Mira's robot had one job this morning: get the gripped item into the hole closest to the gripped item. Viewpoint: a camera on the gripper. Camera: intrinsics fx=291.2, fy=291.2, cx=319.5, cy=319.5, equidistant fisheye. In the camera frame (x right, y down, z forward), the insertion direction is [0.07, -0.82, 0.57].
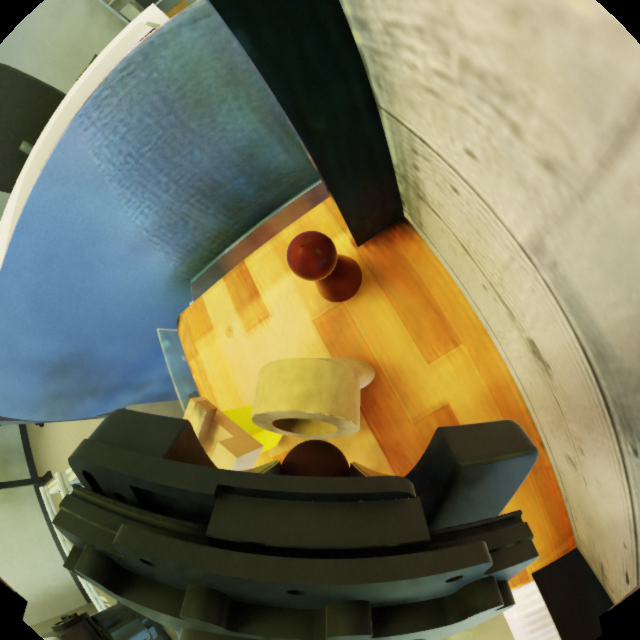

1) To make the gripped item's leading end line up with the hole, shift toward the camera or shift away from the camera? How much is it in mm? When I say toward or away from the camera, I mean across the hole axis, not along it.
Hard to tell from this view: somewhere between 12.0 mm toward and 2.0 mm toward. I'd look again from closer, or from another side.
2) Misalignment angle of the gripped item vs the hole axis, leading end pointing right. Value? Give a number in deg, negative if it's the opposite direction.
0.5
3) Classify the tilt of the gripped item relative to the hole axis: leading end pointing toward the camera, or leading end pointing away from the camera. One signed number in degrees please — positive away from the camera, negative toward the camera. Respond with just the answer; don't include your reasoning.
-0.4
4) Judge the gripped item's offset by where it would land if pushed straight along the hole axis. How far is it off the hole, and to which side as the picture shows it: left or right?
8.1 mm to the right
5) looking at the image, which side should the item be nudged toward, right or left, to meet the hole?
left
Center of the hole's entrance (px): (304, 427)
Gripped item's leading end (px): (318, 440)
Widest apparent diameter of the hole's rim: 66 px
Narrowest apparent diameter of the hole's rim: 15 px
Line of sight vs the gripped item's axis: 79.0°
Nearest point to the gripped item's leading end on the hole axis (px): (303, 437)
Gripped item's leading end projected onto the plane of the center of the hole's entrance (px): (319, 430)
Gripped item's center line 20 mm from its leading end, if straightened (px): (315, 474)
